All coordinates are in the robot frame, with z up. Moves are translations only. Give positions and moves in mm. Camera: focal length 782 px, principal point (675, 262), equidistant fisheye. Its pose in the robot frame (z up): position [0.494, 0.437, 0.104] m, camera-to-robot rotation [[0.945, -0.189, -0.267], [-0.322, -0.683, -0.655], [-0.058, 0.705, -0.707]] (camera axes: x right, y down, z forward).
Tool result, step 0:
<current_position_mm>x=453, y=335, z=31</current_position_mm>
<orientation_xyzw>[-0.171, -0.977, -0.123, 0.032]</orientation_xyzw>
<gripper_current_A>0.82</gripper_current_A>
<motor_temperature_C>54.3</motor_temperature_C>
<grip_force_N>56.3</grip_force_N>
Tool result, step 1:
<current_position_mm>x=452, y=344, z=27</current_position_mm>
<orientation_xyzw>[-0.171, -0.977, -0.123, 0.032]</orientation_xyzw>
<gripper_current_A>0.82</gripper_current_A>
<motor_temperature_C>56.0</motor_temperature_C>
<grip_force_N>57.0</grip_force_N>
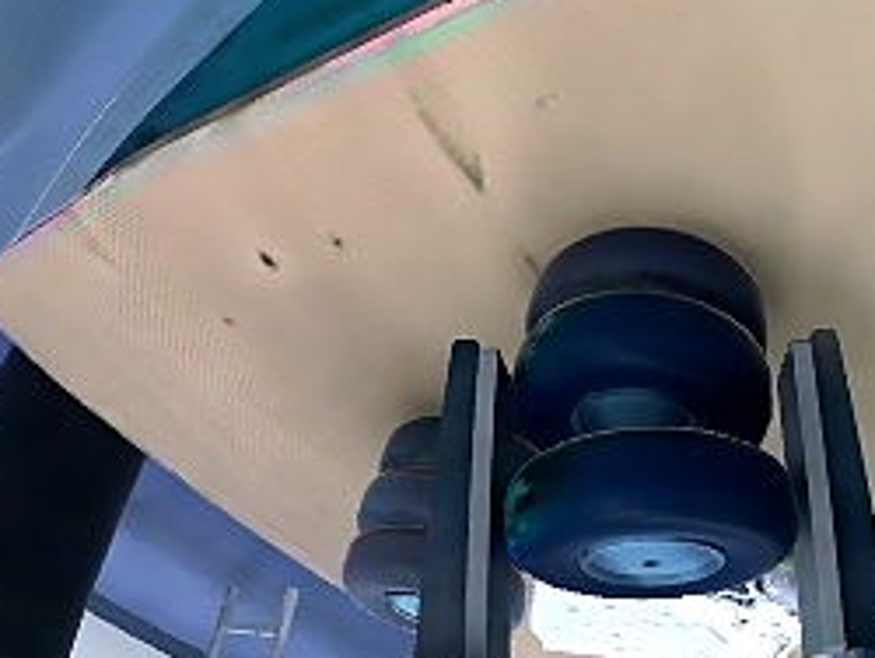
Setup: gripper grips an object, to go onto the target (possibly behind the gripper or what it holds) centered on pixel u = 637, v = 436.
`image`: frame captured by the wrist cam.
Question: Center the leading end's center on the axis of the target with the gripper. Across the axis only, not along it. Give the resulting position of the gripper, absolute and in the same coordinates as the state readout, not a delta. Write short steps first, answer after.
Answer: Now at x=452, y=344, z=27
Move by x=-3, y=-1, z=0
x: 452 - 3 = 449
y: 344 - 1 = 343
z: 27 + 0 = 27
Final answer: x=449, y=343, z=27
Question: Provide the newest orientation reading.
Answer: [-0.171, -0.977, -0.123, 0.032]
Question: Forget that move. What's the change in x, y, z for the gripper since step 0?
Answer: x=-1, y=9, z=-4
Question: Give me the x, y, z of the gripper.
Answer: x=452, y=344, z=27
